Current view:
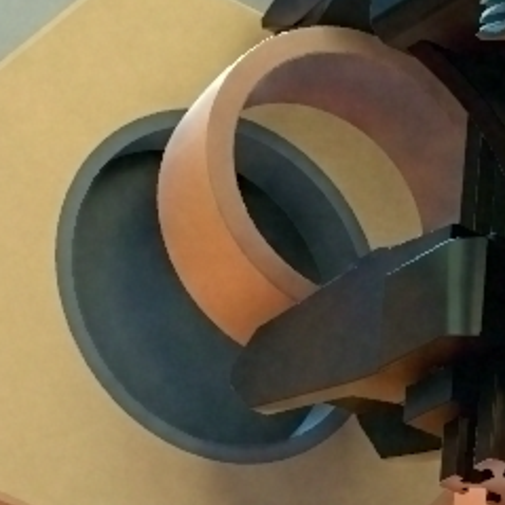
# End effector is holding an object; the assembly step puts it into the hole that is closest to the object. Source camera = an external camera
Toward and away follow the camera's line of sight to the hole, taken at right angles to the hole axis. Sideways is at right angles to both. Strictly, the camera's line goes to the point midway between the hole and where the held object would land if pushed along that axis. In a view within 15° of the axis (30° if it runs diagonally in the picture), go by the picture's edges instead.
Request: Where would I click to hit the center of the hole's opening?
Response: [222, 283]
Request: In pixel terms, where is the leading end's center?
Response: [305, 223]
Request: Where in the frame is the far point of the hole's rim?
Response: [336, 210]
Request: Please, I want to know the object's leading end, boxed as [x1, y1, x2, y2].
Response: [156, 75, 449, 375]
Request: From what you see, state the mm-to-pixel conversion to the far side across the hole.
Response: 6.6
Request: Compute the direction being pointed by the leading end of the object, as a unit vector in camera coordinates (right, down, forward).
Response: [-0.40, 0.41, 0.82]
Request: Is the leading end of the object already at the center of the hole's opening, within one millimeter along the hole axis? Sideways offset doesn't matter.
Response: no
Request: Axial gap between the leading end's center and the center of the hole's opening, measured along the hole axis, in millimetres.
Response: 9.5 mm
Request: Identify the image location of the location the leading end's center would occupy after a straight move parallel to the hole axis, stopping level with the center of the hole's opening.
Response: [267, 247]
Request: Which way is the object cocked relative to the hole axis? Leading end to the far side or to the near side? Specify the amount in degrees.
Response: far side, 2 degrees
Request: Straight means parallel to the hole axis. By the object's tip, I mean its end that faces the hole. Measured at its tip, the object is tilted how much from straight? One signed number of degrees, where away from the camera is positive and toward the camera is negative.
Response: +2°
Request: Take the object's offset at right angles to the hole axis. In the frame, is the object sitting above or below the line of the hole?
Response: Above
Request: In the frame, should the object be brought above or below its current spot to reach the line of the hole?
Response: Below
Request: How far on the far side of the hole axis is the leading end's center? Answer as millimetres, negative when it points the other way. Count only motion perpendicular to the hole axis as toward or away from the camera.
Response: 8.8
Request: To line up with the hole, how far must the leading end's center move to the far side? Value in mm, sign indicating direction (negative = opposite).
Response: -8.8
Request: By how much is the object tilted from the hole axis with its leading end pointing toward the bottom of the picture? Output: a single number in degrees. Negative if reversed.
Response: 5
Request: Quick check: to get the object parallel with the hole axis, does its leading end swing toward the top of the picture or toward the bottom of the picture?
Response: up
